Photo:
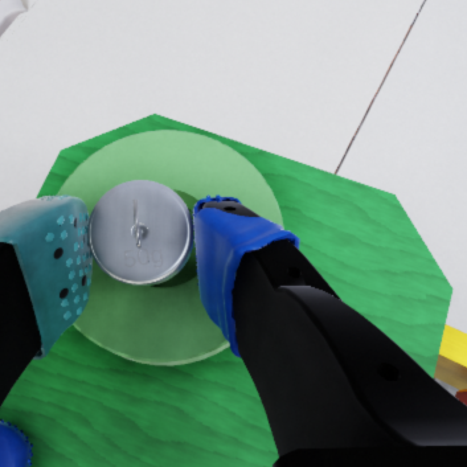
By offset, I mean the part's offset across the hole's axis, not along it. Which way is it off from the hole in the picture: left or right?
Left
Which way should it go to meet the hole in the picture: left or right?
Right
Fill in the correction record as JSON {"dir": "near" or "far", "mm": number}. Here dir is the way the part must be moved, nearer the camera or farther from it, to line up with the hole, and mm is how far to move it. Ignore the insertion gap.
{"dir": "far", "mm": 2.2}
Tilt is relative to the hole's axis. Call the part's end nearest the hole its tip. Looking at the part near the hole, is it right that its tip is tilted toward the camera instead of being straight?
No
